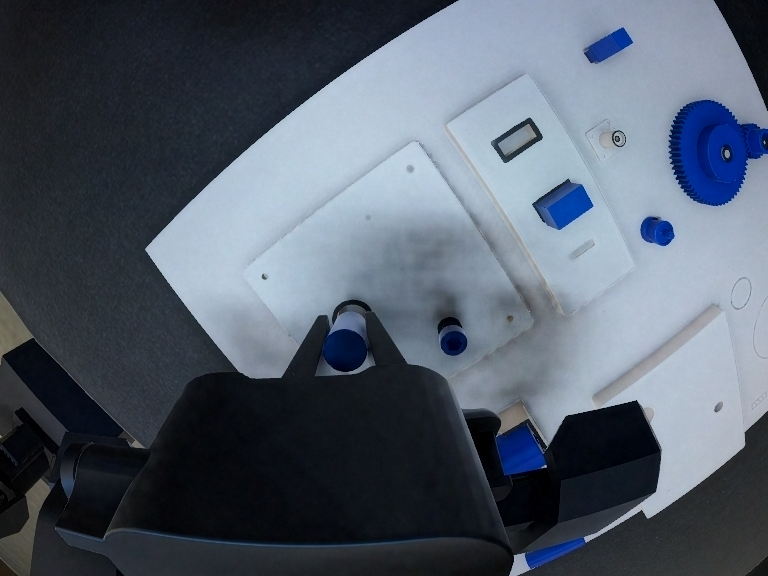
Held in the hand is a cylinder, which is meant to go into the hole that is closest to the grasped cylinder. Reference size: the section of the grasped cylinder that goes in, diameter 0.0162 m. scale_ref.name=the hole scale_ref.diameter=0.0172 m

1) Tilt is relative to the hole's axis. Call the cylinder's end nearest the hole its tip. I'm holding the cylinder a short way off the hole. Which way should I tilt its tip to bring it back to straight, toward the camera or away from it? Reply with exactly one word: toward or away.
toward
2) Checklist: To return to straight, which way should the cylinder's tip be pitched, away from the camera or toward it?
The tip should be pitched 13° toward the camera.
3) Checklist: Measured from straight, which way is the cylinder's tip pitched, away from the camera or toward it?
The tip is pitched 13° away from the camera.
